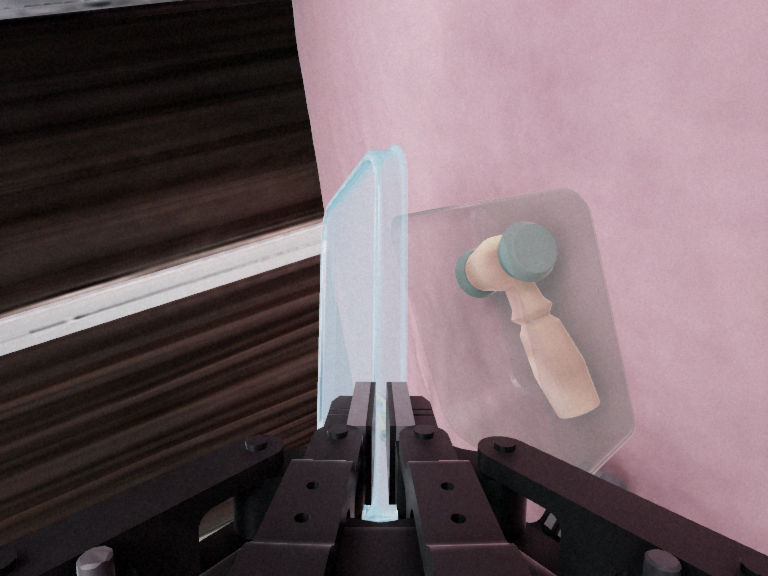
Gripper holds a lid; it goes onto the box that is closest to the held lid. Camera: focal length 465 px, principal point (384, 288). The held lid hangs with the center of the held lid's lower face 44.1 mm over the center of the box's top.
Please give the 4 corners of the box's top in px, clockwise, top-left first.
(385, 217), (497, 195), (578, 519), (448, 427)

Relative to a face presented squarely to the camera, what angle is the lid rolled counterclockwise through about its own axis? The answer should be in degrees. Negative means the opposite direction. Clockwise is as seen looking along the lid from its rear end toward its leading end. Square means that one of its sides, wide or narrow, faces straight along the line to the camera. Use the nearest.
0

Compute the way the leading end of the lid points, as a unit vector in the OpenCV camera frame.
[0.95, 0.04, 0.31]

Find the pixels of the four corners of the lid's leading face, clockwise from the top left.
(408, 128), (406, 547), (333, 457), (338, 208)

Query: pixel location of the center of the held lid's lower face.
(362, 329)

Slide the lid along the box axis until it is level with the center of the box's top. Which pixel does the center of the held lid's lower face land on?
(444, 296)

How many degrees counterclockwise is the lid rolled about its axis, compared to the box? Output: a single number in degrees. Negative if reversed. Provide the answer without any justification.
+10

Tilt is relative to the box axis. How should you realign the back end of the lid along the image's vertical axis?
Tilt it down

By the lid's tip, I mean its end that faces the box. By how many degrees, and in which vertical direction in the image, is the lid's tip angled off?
22° down

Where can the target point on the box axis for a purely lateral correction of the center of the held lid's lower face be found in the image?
(384, 380)
